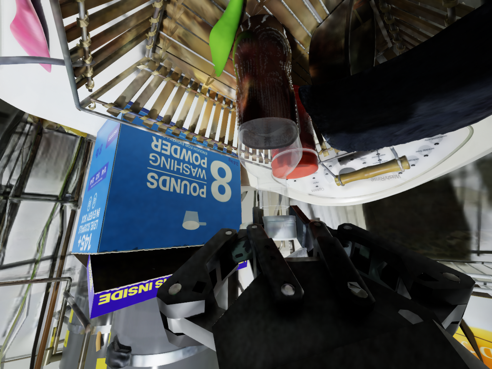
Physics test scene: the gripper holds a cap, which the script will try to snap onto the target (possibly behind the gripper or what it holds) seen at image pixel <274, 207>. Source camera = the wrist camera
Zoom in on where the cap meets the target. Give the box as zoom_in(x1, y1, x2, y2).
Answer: zoom_in(220, 180, 320, 280)
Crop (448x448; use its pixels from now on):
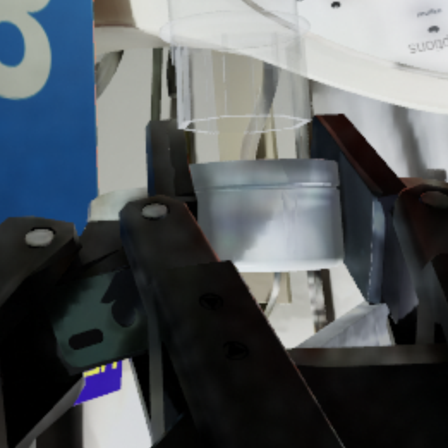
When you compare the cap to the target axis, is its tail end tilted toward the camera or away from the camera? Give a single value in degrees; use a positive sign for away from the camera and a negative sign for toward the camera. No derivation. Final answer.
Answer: 1
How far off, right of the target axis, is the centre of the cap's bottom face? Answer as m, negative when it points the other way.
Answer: 0.0025
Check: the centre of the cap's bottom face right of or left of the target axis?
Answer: Right
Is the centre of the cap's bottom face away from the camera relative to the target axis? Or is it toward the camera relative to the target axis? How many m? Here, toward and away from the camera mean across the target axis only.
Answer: Unclear from this view: somewhere between 0.0000 m and 0.0110 m away. A closer look or another angle would help.
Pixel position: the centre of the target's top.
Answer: (242, 124)
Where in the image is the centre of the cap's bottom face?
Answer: (257, 164)
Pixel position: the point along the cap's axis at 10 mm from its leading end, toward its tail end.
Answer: (260, 216)
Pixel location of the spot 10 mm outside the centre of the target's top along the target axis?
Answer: (245, 176)
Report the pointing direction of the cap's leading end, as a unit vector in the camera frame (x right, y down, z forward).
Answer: [-0.02, -0.97, 0.26]
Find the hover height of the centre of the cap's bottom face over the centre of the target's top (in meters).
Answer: 0.0076
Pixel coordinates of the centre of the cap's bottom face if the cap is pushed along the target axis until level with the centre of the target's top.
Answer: (254, 126)
